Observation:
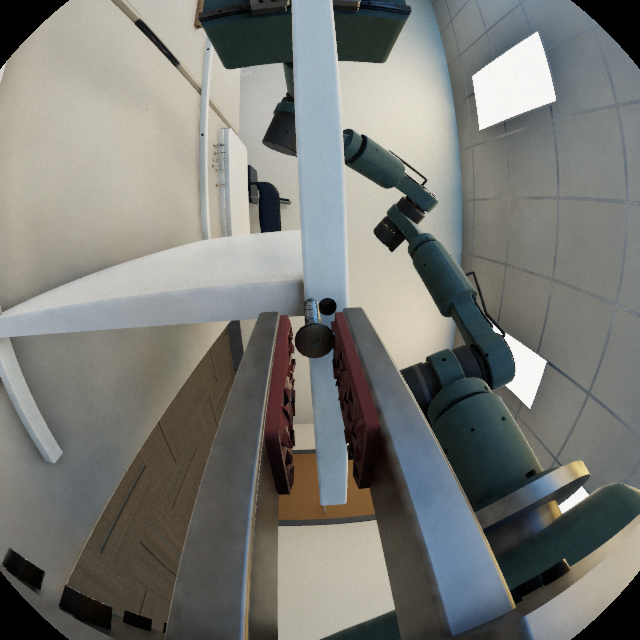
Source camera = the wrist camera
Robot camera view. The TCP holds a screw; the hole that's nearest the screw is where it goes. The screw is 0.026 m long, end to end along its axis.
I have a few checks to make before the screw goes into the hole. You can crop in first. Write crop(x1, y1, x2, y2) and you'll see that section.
crop(270, 260, 370, 360)
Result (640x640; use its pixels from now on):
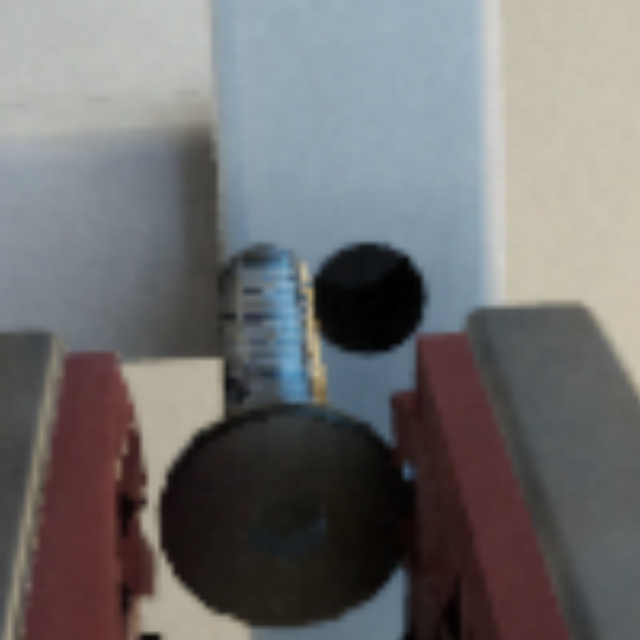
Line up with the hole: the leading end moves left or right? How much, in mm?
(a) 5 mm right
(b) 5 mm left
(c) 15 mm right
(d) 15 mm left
a
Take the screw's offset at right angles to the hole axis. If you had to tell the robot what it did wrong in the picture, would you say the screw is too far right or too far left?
I'd say it's too far left.
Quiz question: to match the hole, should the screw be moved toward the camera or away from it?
Away from it
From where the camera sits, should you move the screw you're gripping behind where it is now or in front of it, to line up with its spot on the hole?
Behind
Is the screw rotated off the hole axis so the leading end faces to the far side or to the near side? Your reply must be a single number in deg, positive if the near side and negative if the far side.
5
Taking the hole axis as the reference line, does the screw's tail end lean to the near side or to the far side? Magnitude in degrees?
5° to the far side
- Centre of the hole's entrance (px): (367, 299)
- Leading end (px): (263, 282)
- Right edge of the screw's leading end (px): (308, 276)
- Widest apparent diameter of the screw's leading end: 90 px
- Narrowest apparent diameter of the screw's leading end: 83 px
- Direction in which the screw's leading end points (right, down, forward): [-0.06, -0.42, 0.90]
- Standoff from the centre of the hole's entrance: 2 mm
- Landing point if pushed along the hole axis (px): (262, 273)
